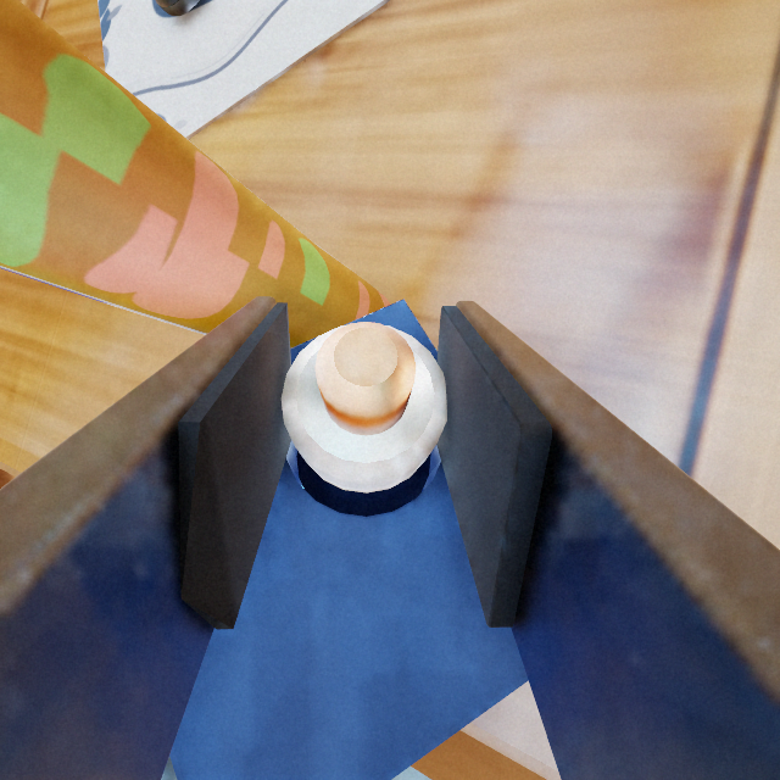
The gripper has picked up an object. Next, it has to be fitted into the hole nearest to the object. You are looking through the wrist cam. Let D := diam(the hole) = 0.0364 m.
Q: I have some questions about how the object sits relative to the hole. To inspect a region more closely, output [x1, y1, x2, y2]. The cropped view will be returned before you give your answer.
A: [210, 280, 520, 590]
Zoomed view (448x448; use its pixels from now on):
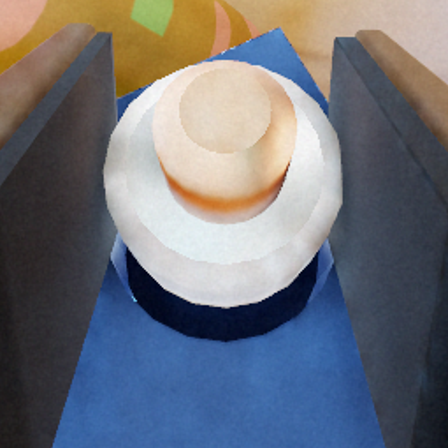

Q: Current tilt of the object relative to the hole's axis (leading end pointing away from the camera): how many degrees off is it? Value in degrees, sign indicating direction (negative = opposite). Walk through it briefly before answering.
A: If it were straight, the object would be seen about 18° from end-on
It's seen about 15° from end-on
Its tail end leans 18 - 15 = 3° towards the camera, so its leading end points away from the camera
Final answer: +3

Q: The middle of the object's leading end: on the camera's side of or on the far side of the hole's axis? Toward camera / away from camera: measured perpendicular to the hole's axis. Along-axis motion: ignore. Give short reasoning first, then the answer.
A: Leading end at [225, 204], hole at [224, 221]
Gap along the axis ≈ 3.9 mm
Pushed straight in, it lands at [225, 211]
Its miss has a component of 9.8 px away from the camera
Scale that way ≈ 6.07 px/mm
Offset = 9.8 / 6.07 = 1.6 mm
Final answer: Far side

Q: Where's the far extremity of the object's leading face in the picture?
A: [229, 111]

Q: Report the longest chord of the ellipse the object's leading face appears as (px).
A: 201

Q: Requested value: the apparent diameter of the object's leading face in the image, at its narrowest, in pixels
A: 194

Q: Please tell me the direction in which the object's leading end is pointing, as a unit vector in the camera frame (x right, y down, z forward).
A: [-0.05, 0.33, 0.94]

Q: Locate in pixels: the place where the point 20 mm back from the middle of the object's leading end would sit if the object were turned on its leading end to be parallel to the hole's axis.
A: [227, 155]
